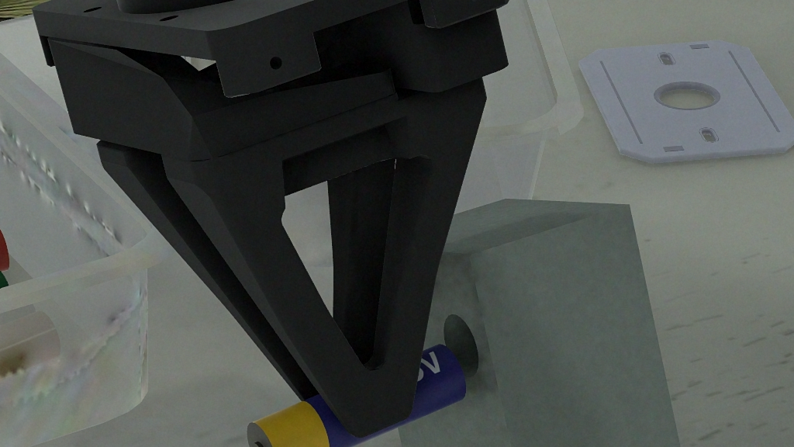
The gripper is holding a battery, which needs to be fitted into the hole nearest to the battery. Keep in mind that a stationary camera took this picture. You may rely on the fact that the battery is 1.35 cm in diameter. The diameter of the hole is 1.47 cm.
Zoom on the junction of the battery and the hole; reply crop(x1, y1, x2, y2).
crop(240, 117, 570, 447)
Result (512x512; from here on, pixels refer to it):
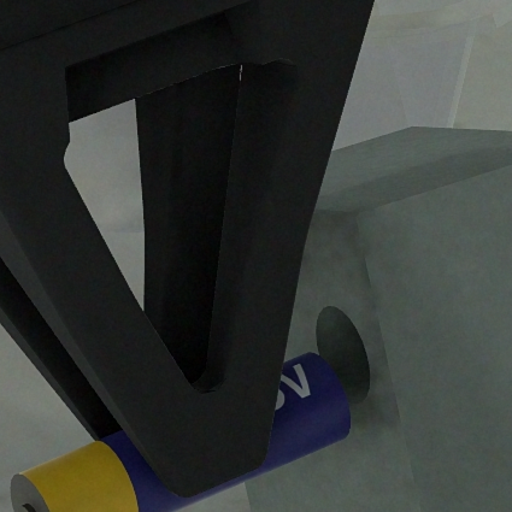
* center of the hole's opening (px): (342, 355)
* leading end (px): (326, 395)
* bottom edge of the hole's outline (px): (359, 403)
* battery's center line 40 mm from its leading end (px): (86, 497)
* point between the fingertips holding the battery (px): (194, 472)
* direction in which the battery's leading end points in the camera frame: [0.84, -0.33, 0.42]
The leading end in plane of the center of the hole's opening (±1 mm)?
no
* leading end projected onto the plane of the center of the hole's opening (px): (350, 387)
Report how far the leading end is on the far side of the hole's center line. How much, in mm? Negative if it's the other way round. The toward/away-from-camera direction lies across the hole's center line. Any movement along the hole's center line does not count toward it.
1
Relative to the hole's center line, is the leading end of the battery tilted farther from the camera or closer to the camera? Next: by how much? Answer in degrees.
closer, 1°
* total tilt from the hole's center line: 4°
